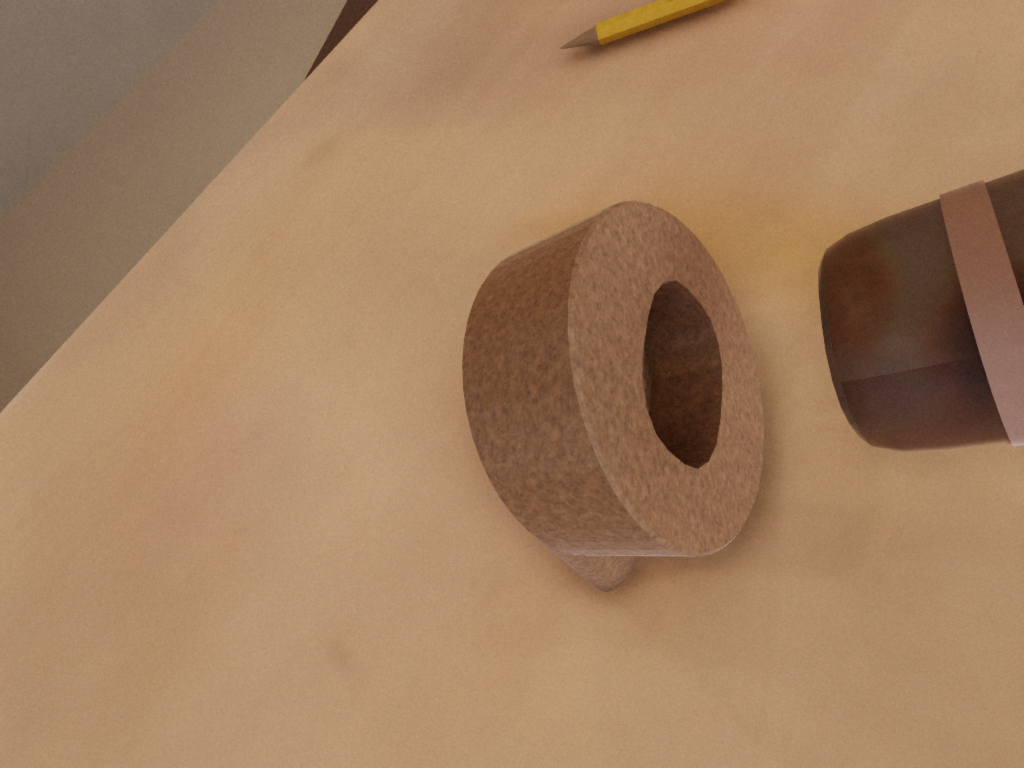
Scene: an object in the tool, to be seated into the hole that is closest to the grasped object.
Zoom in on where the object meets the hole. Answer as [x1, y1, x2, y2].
[460, 180, 990, 710]
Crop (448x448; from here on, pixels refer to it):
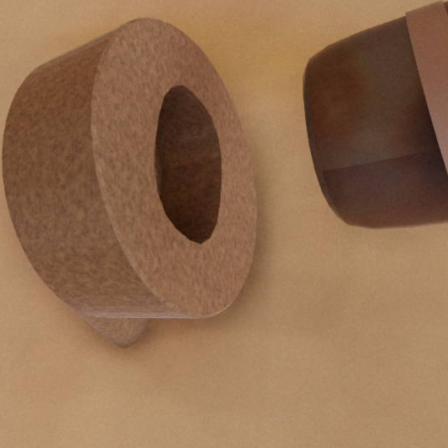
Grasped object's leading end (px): [324, 140]
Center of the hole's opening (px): [191, 161]
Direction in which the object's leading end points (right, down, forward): [-0.73, 0.22, 0.64]
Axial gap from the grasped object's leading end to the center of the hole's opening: 26 mm
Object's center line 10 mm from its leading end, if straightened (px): [396, 125]
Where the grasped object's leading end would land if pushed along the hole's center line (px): [182, 171]
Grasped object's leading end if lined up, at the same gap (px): [329, 130]

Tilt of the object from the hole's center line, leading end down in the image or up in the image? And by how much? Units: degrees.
Down, 1.7°

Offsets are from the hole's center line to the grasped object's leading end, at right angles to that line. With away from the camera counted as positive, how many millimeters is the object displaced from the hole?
-4 mm

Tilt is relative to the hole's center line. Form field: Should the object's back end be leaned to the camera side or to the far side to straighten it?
The back end should be leaned 3.5° to the camera side.

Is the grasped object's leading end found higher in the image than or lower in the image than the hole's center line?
Lower

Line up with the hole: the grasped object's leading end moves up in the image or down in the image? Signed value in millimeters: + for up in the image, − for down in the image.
2
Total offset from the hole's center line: 4 mm
